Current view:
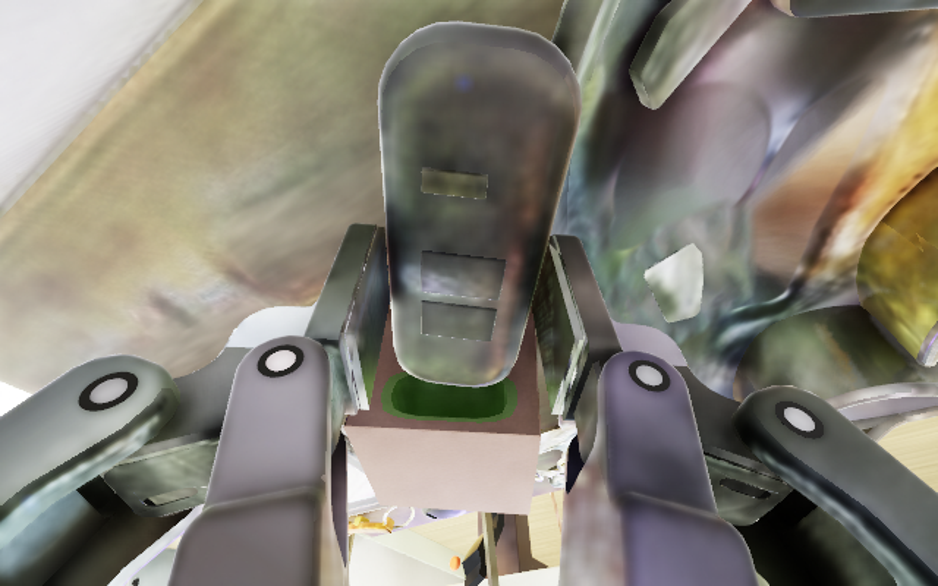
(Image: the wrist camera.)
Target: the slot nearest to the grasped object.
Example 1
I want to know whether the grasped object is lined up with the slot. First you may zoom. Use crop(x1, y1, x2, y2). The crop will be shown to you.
crop(80, 10, 620, 550)
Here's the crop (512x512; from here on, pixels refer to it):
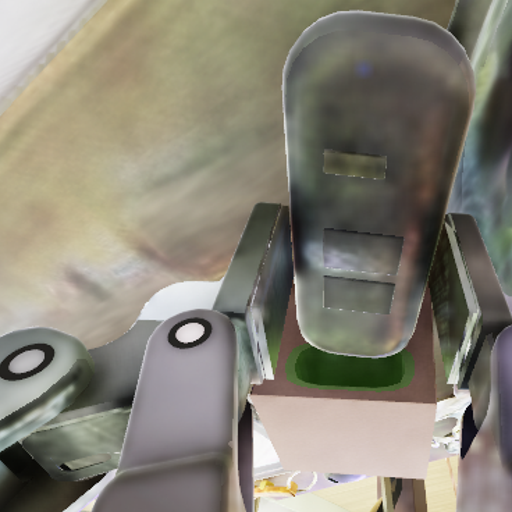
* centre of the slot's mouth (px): (349, 366)
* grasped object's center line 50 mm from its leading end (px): (365, 224)
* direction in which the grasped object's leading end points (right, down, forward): [-0.08, 0.72, 0.69]
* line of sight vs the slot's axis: 34 degrees
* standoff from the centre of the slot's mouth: 8.6 mm
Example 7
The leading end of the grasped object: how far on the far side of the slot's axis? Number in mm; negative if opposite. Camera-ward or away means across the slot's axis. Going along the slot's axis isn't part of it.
1.8
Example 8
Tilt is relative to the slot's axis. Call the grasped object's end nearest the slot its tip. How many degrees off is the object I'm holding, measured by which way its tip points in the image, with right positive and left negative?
-7°
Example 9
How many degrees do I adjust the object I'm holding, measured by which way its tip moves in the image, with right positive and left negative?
7°
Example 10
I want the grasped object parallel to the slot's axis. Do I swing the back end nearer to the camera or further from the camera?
further
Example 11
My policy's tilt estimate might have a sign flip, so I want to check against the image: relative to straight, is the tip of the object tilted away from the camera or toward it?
The tip is tilted away from the camera.
